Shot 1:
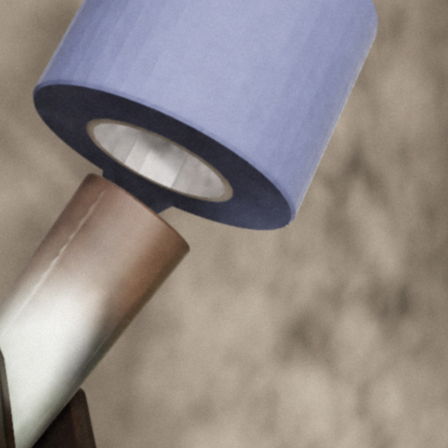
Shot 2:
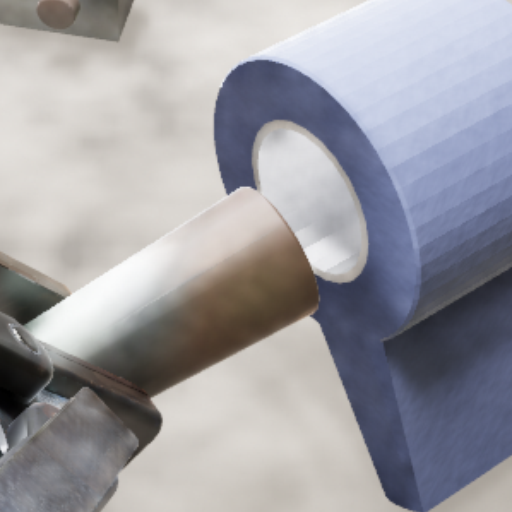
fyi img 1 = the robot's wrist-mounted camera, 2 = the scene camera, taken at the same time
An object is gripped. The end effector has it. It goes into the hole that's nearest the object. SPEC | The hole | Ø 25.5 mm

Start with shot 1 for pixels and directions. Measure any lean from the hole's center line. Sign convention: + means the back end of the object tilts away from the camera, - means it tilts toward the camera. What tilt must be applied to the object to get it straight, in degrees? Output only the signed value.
-6
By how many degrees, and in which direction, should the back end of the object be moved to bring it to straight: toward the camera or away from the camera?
6°, toward the camera
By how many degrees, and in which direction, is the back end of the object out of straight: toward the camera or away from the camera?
6°, away from the camera
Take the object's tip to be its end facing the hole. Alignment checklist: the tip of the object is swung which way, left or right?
right
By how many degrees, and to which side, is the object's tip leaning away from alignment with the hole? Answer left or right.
10 degrees, right
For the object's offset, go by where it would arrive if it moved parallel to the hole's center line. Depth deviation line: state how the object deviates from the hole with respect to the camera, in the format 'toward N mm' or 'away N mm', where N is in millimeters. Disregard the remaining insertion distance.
away 4.3 mm
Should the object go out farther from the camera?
No
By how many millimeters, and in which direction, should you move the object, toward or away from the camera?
4.3 mm toward the camera
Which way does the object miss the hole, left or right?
right
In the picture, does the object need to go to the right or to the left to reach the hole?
It needs to go to the left.
